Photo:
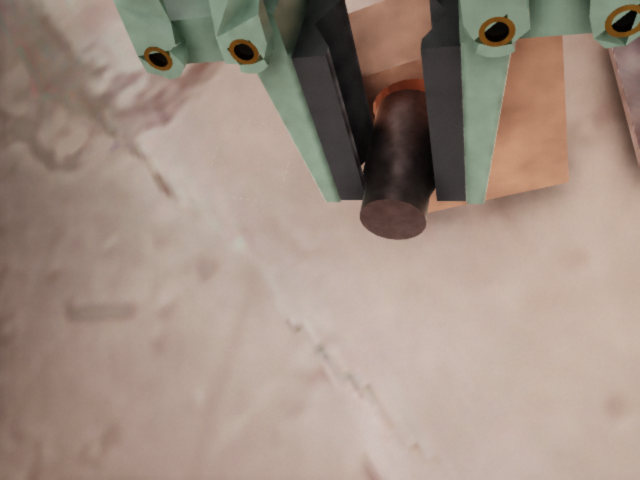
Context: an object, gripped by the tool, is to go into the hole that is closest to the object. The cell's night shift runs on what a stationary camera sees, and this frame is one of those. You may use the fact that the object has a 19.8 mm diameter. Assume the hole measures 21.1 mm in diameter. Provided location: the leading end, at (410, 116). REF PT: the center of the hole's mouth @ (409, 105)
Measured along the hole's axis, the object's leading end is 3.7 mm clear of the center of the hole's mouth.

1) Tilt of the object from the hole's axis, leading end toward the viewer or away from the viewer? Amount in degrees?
Away, 8°

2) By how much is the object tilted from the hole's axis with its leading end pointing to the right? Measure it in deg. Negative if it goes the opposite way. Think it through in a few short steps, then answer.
Leading end at (410, 116)
30 mm back along its center line: (396, 196)
If it were straight, that would be at (420, 204)
The difference has a component of 22.6 px to the left
At about 3.86 px/mm, that's 22.6 / 3.86 = 5.9 mm
Its back end leans asin(5.9 / 30) = 11° that way, so its leading end points to the right
So: +11

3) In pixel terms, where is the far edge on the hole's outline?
(411, 128)

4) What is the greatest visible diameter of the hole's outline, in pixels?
74 px

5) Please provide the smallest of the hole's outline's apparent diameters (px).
49 px

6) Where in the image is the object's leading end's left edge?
(376, 117)

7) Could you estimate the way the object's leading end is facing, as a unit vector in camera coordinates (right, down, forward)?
[0.21, -0.82, 0.54]

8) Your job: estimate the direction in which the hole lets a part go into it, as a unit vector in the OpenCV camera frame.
[-0.01, -0.88, 0.47]
